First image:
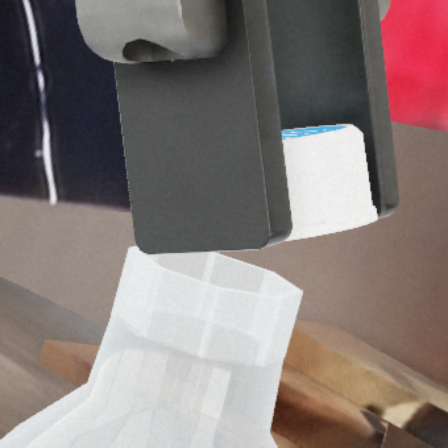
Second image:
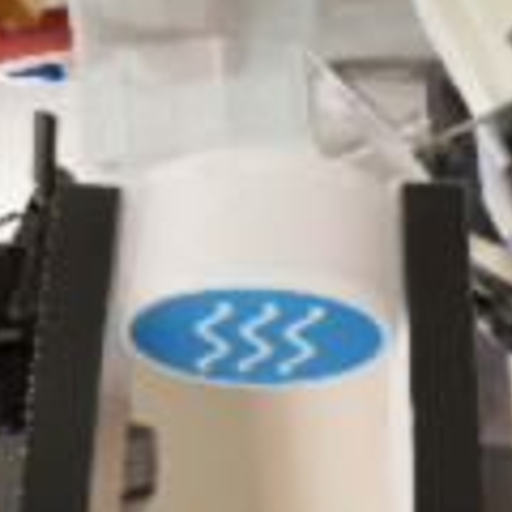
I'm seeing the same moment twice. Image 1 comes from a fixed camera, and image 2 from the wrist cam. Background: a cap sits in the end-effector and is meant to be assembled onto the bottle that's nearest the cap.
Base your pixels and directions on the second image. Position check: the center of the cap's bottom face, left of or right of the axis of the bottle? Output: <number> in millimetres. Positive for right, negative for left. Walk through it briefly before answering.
Leading end at (261, 223), bottle at (203, 160)
Gap along the axis ≈ 6.9 mm
Pushed straight on, it lands at (255, 162)
Its miss has a component of 51.3 px right
Scale that way ≈ 9.14 px/mm
Offset = 51.3 / 9.14 = 5.6 mm
Final answer: 5.6
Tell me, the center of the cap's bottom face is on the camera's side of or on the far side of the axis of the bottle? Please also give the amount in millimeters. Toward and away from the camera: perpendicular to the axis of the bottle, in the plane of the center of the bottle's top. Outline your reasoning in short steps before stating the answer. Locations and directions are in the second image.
The second image: leading end at (261, 223), bottle at (203, 160)
The first image: leading end at (271, 232), bottle at (216, 269)
Let g be the gap along the axis, d the offset away from the second image's camera, and s the offset to the right in the second image
s ≈ 5.6 mm
In the second image it looks 7.5 mm out along the axis: 0.99 g + 0.16 d = 7.5
In the first image it looks 6.4 mm across the axis (right is positive): 0.89 d + 0.46 s = 6.4
Solving: g = 6.9 mm, d = 4.3 mm
Final answer: Far side, 4.3 mm
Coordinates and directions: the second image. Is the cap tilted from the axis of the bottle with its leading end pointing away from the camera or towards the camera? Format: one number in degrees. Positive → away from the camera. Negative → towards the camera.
23
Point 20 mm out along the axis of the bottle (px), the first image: (251, 138)
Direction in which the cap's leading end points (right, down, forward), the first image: [0.13, 0.99, 0.06]
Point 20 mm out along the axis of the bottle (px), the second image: (219, 346)
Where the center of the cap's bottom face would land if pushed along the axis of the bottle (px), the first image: (258, 277)
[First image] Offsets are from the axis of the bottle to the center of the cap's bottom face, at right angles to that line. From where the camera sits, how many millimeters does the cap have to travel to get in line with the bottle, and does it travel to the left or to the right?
6.3 mm, to the left
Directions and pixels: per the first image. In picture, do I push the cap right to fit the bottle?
No
